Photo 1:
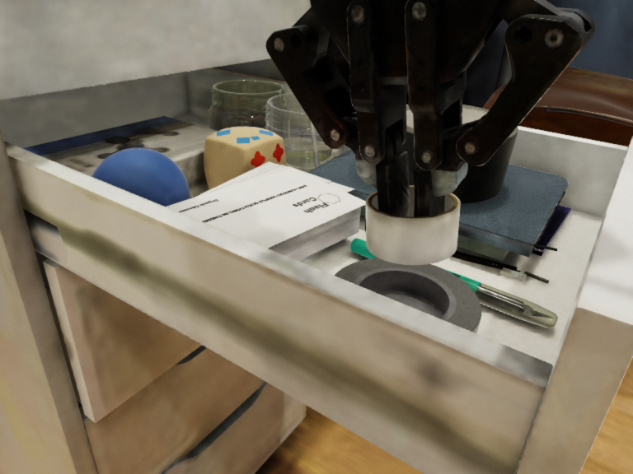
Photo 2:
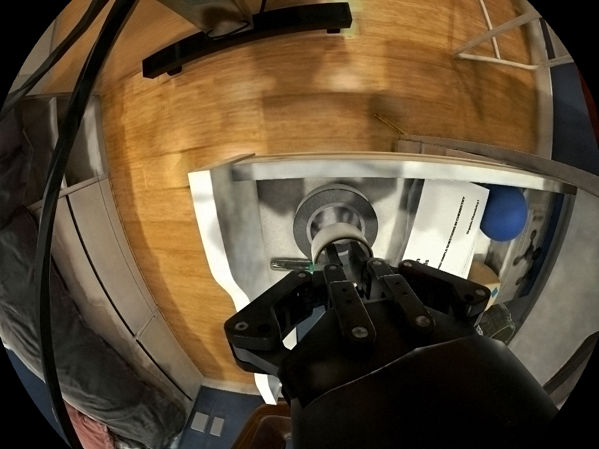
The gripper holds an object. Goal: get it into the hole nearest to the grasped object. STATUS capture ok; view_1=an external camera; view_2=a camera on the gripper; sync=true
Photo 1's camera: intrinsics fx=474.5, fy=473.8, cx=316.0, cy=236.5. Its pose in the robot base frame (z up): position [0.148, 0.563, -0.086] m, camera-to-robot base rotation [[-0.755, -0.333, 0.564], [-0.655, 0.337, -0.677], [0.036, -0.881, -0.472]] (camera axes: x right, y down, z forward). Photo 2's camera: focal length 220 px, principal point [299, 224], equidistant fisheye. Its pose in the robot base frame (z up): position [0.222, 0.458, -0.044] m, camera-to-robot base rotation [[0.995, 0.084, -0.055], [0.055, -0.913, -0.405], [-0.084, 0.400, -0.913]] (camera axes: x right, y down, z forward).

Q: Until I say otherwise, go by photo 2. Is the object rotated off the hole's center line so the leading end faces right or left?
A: left
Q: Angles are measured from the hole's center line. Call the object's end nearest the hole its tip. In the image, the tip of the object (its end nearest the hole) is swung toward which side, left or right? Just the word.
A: left
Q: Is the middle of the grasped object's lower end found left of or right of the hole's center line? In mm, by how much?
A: 0.0 mm
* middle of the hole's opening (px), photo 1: [402, 295]
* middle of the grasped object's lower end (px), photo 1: [410, 243]
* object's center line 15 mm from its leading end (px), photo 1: [411, 216]
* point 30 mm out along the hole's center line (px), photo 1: [410, 246]
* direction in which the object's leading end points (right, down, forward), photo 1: [0.05, 0.90, 0.43]
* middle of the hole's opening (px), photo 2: [336, 230]
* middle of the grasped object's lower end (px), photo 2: [338, 248]
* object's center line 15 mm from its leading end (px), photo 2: [342, 257]
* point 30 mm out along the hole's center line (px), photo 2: [338, 246]
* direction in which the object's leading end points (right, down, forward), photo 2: [-0.02, -0.39, 0.92]
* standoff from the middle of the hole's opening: 31.1 mm
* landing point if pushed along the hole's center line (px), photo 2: [336, 231]
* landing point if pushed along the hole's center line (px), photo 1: [403, 294]
